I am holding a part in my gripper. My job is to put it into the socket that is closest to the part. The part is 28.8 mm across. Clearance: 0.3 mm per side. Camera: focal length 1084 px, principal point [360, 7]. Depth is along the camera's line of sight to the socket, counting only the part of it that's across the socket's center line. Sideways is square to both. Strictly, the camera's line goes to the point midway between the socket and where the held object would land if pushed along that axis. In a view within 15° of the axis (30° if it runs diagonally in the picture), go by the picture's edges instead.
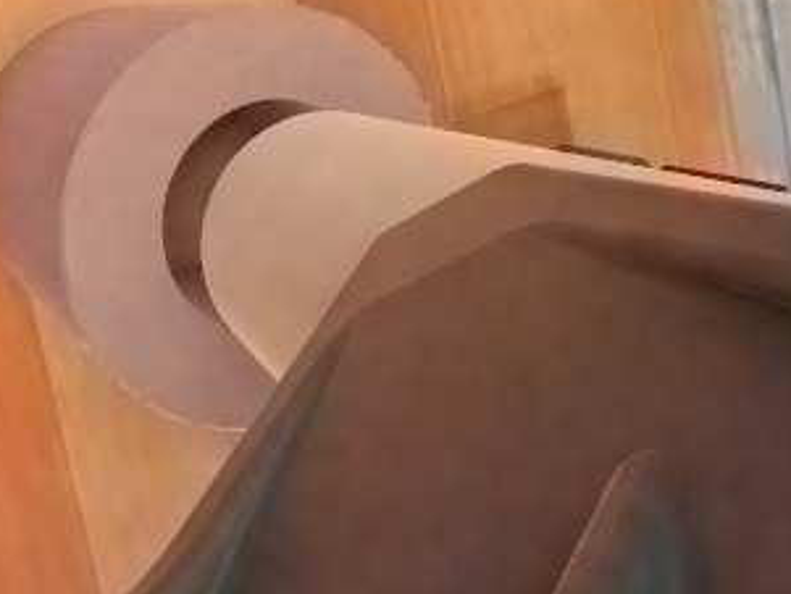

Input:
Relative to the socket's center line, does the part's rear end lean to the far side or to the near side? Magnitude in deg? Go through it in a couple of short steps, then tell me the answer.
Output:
Leading end at [323, 236]
10 mm back along its center line: [352, 252]
If it were straight, that would be at [366, 253]
The difference has a component of 12.8 px to the near side
At about 8.1 px/mm, that's 12.8 / 8.1 = 1.6 mm
Its rear end leans asin(1.6 / 10) = 9° that way, so its leading end points to the far side
So: 9° to the near side
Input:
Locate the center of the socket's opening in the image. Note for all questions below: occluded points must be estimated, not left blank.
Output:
[274, 215]
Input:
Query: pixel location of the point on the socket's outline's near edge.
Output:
[172, 175]
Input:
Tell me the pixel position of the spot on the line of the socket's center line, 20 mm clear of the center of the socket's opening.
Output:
[350, 245]
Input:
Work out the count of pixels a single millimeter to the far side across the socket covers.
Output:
7.1
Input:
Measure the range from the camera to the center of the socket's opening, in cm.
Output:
13.9 cm
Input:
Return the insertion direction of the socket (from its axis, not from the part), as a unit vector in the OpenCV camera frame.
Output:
[-0.48, 0.00, 0.87]
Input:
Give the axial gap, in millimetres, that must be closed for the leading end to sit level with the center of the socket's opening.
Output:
14.4 mm
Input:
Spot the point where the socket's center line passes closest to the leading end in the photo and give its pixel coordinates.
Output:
[326, 236]
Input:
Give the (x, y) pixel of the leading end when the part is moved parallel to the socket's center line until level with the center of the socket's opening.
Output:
[271, 216]
